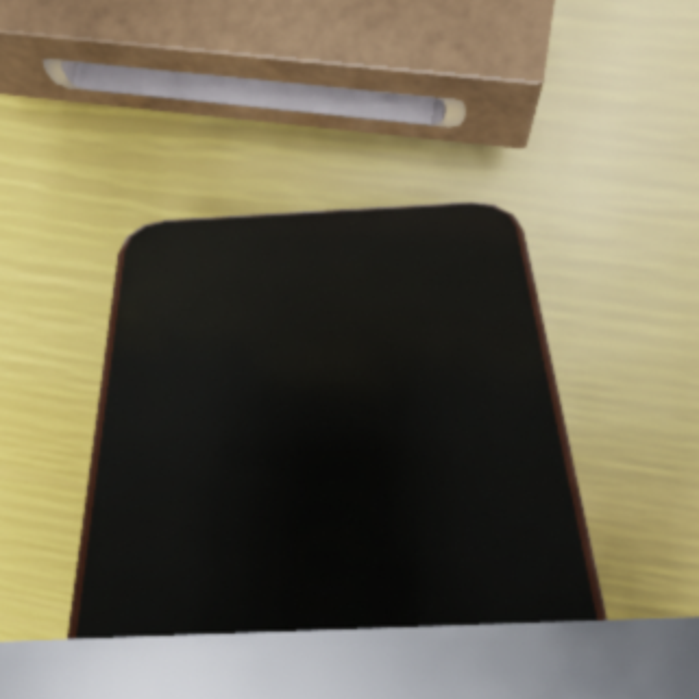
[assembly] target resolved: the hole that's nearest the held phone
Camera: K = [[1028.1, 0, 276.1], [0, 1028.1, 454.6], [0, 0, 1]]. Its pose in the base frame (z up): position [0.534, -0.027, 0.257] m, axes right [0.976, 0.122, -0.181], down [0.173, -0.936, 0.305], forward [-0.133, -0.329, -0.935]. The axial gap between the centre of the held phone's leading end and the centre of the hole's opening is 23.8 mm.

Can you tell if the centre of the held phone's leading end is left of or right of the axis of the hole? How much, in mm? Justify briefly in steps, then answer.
Leading end at x=318, y=223, hole at x=250, y=93
Gap along the axis ≈ 23.8 mm
Pushed straight in, it lands at x=338, y=107
Its miss has a component of 89.6 px right
Scale that way ≈ 5.22 px/mm
Offset = 89.6 / 5.22 = 17.2 mm
Final answer: 17.2 mm right

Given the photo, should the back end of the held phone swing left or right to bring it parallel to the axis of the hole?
left

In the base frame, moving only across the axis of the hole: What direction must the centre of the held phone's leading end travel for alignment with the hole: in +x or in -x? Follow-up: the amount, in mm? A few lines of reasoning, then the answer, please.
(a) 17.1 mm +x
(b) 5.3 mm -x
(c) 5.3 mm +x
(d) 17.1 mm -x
Move right ≈ -17.2 mm, along [0.98, -0.07, -0.17]
Move away from the camera ≈ 1.3 mm, along [-0.18, -0.49, -0.86]
x: -17.2 × 0.98 + 1.3 × -0.18 = -17.1 mm
Final answer: d

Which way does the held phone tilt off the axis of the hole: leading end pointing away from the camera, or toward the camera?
away

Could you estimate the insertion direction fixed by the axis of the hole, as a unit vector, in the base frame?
[-0.02, 0.87, -0.49]

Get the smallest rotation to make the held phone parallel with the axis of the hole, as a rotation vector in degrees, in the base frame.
[25, -5, -11]

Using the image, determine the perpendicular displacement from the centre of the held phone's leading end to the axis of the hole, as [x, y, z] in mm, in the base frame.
[-17.1, 0.5, 1.7]
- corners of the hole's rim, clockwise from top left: x=57, y=60, x=446, y=99, x=444, y=125, x=71, y=87
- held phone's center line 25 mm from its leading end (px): x=321, y=320
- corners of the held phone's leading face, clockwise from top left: x=141, y=217, x=496, y=196, x=492, y=229, x=148, y=249
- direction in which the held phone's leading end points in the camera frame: [0.00, -0.80, 0.59]
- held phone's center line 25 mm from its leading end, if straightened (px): x=295, y=350
